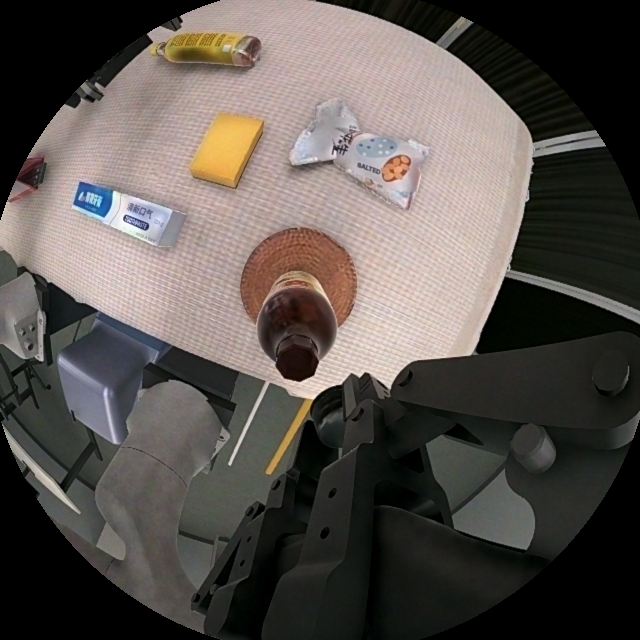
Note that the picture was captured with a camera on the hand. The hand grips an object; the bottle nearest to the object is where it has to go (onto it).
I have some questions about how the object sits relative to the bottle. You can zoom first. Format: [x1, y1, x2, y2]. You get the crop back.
[250, 320, 410, 480]
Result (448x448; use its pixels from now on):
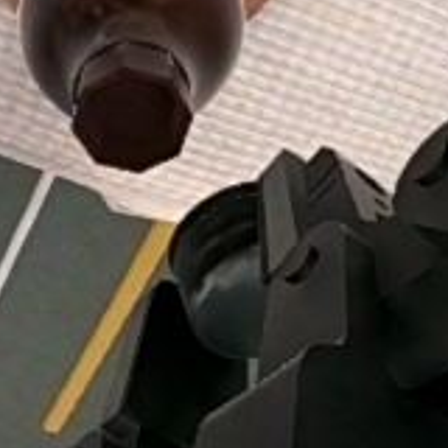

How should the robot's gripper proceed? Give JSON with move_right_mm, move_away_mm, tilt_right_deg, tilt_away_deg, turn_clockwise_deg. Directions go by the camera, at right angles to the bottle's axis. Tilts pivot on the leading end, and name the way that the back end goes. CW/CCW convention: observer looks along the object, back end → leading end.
{"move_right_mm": -17.7, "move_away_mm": -20.7, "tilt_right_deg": -7, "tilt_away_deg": -4, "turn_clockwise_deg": 0}

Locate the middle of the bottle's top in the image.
(132, 123)

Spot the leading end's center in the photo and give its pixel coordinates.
(245, 242)

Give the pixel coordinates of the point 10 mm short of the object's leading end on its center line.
(261, 278)

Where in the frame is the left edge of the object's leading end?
(168, 261)

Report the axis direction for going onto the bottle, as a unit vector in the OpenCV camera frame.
[-0.10, -0.31, 0.94]

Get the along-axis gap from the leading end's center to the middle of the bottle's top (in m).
0.0156 m

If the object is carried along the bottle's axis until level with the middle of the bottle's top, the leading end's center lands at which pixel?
(233, 195)

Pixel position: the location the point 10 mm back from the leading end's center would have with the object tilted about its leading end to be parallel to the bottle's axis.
(254, 278)
